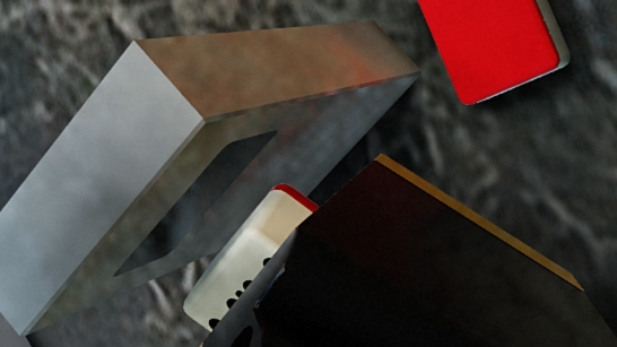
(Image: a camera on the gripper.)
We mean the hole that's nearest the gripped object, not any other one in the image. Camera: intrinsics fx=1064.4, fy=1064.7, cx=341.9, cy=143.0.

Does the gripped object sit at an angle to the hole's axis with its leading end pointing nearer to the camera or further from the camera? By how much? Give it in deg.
14 degrees nearer

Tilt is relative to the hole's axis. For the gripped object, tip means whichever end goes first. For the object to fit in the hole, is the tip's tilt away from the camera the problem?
No

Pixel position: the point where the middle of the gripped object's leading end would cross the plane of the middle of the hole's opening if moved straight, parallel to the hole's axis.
[193, 205]

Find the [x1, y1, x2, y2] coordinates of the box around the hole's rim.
[109, 128, 280, 279]

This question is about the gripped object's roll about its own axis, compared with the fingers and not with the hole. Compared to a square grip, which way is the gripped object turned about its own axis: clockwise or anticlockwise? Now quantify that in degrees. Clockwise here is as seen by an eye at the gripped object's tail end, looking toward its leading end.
21 degrees anticlockwise

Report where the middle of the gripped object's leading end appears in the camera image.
[227, 245]

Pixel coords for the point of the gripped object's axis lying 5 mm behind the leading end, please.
[252, 262]

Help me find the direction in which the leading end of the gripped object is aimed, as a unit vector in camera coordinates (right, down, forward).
[-0.80, -0.60, -0.08]

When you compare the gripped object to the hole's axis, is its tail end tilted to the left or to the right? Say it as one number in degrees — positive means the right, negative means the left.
+13

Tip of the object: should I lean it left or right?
Right.

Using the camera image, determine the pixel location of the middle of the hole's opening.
[195, 203]

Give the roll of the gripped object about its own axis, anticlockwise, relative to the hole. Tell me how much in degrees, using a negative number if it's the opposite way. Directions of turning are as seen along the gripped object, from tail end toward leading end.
+21

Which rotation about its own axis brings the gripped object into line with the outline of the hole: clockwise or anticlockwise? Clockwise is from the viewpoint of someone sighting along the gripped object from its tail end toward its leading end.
Clockwise
